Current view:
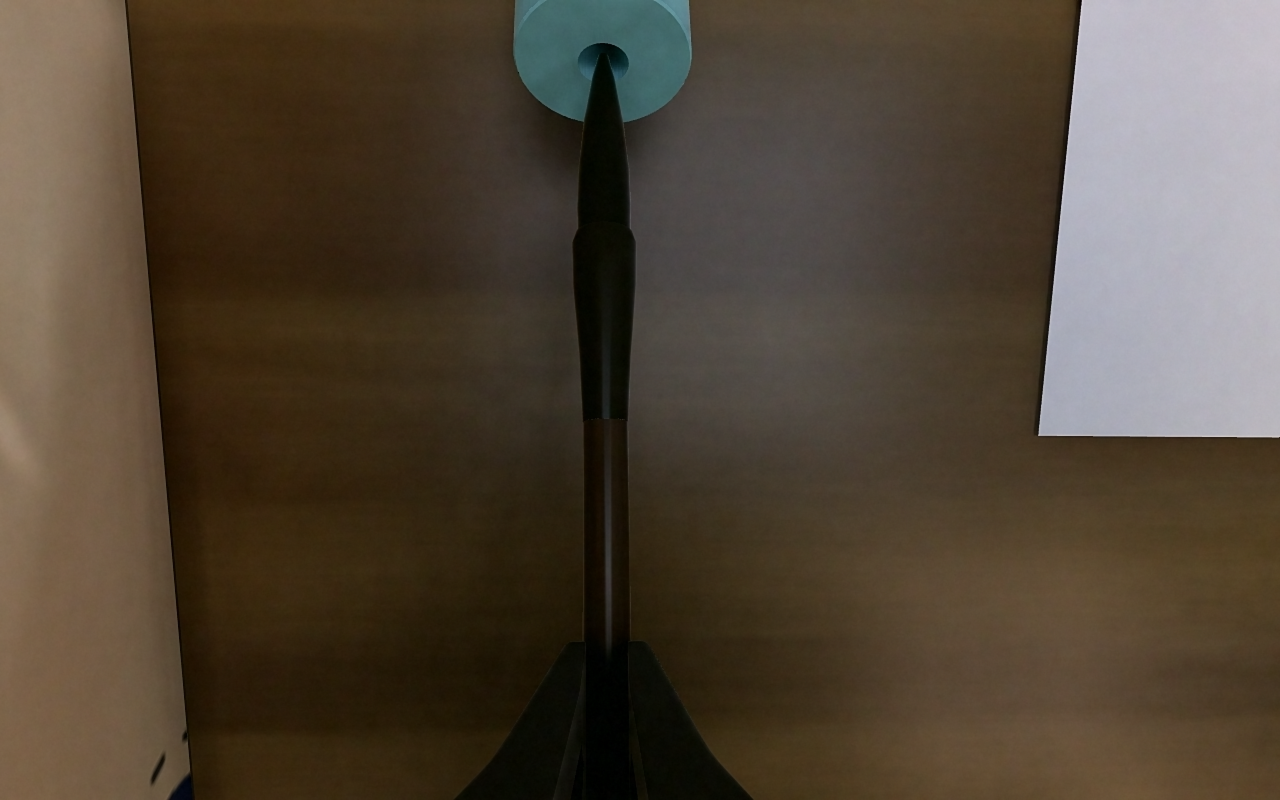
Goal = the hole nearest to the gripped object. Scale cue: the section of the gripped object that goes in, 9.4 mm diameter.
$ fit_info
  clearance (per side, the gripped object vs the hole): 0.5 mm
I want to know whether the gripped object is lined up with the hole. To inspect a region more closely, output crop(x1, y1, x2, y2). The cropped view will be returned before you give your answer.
crop(480, 0, 710, 230)
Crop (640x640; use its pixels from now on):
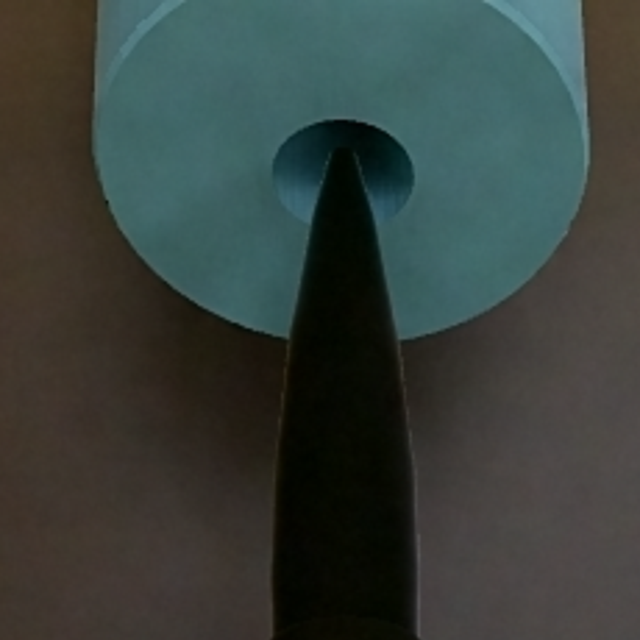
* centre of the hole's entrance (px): [342, 177]
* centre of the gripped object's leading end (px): [342, 149]
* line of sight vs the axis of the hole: 46 degrees
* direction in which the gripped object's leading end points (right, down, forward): [-0.02, -0.98, 0.19]
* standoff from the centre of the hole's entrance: 2 mm
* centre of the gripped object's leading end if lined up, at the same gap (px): [343, 198]
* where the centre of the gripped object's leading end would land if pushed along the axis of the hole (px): [342, 128]
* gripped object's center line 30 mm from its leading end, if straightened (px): [345, 519]
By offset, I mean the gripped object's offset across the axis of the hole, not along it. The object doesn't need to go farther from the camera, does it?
Yes, it does.
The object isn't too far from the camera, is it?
No, it isn't.
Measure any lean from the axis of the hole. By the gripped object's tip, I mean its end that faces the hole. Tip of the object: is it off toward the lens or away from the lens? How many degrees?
Toward the lens, 5°
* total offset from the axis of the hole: 4 mm
